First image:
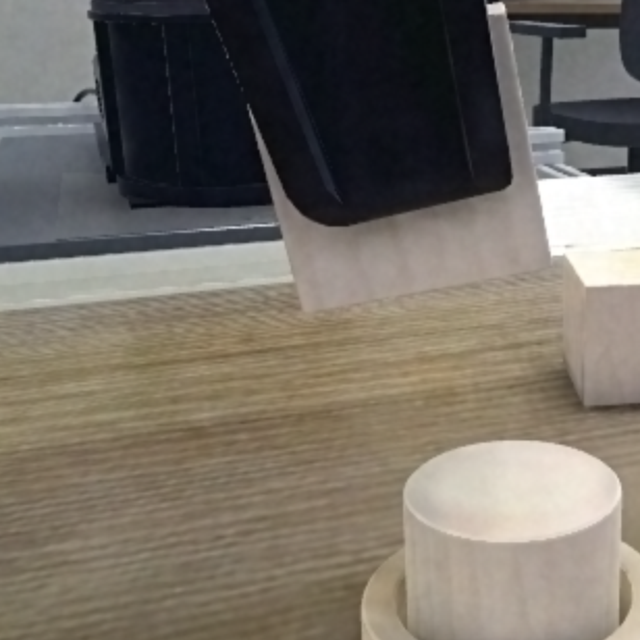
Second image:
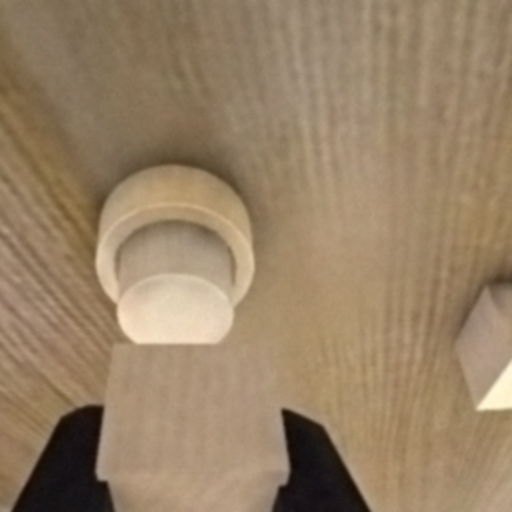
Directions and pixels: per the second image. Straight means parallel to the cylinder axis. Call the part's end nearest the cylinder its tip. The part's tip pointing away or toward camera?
away
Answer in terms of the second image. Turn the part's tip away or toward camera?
toward
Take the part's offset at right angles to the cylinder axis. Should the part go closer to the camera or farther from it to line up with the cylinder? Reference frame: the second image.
Farther
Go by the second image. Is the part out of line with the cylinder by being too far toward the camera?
Yes
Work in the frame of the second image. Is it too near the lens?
Yes
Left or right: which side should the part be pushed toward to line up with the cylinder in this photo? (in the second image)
left
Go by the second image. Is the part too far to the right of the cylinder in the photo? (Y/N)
Y
